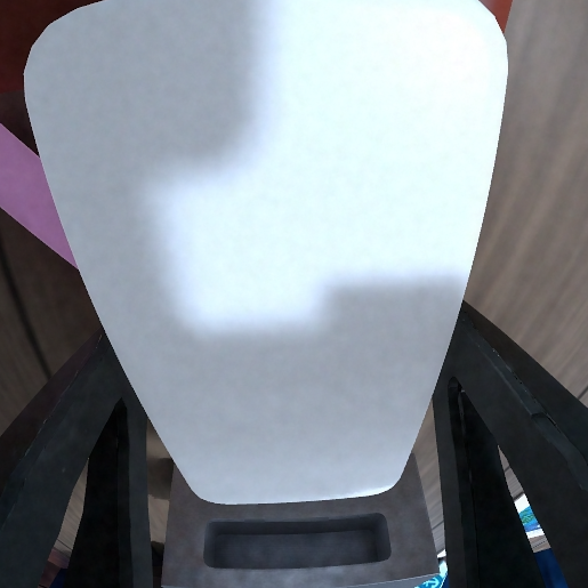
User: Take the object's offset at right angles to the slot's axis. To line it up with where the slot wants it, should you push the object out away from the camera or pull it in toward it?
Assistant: Pull in
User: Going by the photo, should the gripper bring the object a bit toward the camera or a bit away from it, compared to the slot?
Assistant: A bit toward the camera, 15.6 mm.
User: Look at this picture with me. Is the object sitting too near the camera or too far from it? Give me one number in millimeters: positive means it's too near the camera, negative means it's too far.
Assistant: -15.6 mm
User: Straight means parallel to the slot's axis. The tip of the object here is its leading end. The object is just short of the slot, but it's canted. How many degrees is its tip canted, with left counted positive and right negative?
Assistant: -3°
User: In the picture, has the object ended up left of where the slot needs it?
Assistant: Yes
